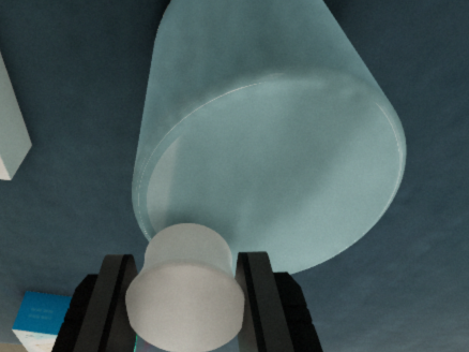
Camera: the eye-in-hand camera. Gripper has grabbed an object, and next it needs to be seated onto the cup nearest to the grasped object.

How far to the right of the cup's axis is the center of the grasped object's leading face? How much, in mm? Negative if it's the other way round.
-20

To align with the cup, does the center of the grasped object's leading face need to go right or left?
right

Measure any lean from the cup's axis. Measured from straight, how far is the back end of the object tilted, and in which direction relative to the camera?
18°, toward the camera

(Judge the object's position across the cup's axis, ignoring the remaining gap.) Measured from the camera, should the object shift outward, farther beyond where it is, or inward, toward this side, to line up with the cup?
Inward

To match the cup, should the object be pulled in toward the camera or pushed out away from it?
Pulled in

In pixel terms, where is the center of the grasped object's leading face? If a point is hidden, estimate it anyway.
(187, 263)

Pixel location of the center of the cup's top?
(254, 212)

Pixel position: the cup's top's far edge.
(247, 282)

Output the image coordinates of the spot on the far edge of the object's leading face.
(192, 297)

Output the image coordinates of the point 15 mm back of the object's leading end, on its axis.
(185, 293)

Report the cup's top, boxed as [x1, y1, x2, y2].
[131, 65, 407, 280]

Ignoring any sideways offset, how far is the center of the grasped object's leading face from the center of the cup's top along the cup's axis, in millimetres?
7 mm

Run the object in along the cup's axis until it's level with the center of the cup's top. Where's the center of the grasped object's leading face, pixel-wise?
(188, 247)

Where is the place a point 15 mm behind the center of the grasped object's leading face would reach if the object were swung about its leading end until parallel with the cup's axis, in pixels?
(185, 304)
